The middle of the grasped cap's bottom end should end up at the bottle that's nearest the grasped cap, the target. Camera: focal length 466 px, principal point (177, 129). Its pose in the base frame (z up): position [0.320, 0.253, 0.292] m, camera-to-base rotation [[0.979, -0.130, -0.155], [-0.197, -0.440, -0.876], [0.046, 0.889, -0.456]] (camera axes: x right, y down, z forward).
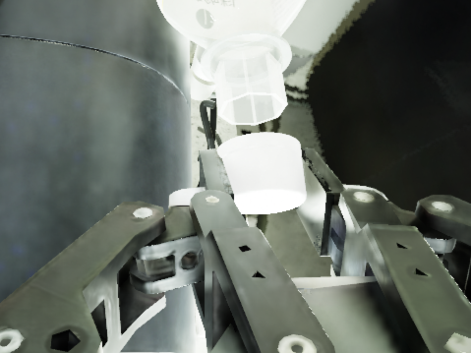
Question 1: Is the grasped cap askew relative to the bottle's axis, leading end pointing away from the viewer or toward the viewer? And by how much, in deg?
1 deg toward
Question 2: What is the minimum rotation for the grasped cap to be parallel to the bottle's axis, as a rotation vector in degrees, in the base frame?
[-1, 2, 0]
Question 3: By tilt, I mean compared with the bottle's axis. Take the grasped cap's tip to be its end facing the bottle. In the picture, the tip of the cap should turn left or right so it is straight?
left
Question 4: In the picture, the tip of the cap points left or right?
right
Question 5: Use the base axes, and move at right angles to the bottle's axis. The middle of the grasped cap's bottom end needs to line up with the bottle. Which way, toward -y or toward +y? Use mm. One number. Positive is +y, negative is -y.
9.5
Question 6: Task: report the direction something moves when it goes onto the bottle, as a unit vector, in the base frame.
[0.00, 0.00, -1.00]
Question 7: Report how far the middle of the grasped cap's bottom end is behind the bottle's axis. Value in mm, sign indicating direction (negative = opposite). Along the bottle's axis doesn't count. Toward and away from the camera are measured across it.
9.5
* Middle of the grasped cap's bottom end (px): (257, 149)
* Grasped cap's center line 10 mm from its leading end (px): (260, 176)
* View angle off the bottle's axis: 61 deg
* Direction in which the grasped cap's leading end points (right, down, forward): [-0.02, -0.90, 0.43]
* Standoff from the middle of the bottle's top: 10.9 mm
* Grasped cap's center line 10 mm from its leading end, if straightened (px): (261, 176)
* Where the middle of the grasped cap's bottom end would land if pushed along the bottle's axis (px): (254, 122)
